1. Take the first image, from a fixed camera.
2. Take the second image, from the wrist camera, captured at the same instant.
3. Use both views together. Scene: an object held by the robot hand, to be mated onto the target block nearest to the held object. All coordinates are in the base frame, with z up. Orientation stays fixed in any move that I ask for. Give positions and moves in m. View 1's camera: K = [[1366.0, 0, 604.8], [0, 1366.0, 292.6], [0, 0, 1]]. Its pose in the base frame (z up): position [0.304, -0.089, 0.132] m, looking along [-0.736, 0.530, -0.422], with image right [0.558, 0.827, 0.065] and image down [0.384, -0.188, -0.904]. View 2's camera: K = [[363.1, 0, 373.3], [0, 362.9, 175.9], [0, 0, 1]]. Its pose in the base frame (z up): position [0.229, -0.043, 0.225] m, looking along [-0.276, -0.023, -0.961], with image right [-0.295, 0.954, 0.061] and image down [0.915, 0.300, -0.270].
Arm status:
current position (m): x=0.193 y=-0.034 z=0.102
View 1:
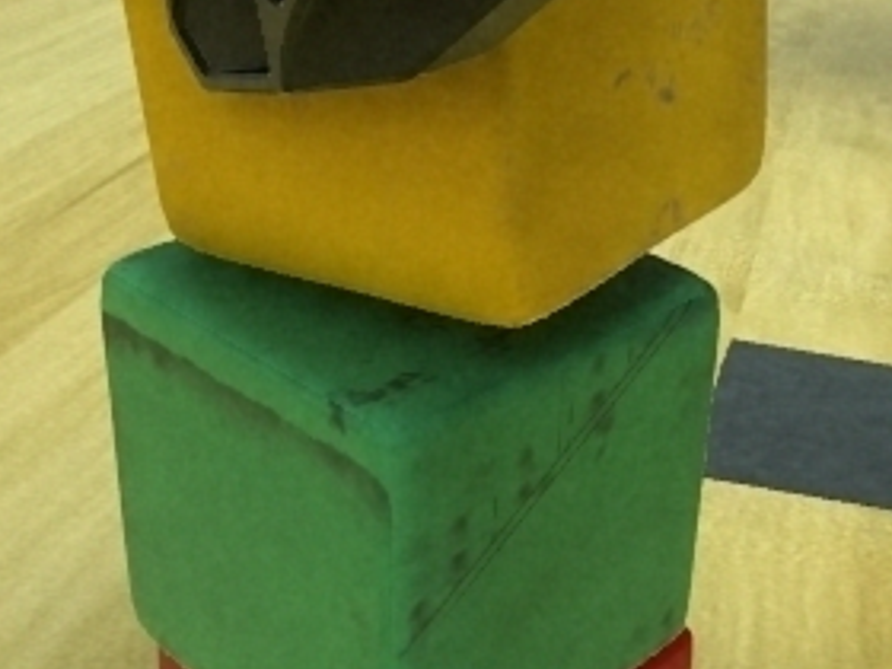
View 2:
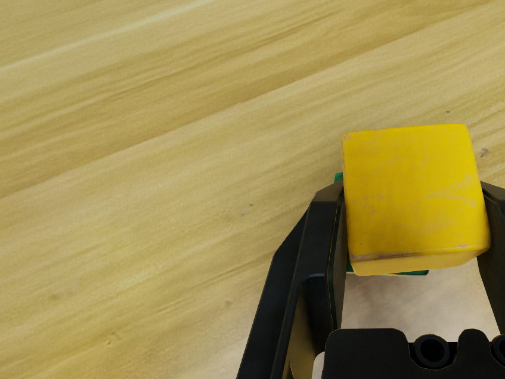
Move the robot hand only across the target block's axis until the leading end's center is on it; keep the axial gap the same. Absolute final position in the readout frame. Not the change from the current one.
x=0.196 y=-0.042 z=0.102

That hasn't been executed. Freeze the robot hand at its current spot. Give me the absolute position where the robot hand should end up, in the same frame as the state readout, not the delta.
x=0.193 y=-0.034 z=0.102
